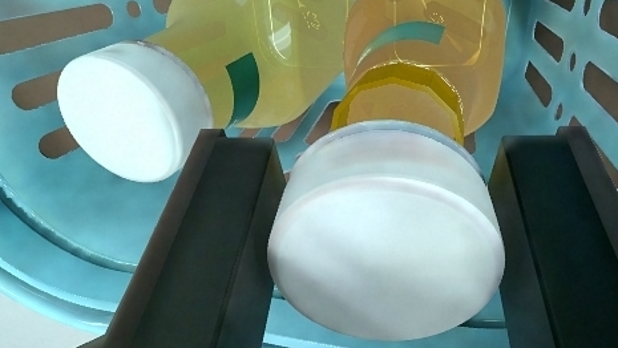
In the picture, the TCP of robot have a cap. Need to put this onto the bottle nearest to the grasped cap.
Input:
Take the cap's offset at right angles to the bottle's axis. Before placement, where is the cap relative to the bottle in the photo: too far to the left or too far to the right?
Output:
It's too far to the right.
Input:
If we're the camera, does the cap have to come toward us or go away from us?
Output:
toward us
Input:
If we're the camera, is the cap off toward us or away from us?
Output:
away from us
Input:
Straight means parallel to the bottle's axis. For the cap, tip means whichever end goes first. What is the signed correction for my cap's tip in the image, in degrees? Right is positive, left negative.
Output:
10°
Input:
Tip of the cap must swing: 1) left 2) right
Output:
2
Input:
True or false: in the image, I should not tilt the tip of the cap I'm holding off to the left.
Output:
True
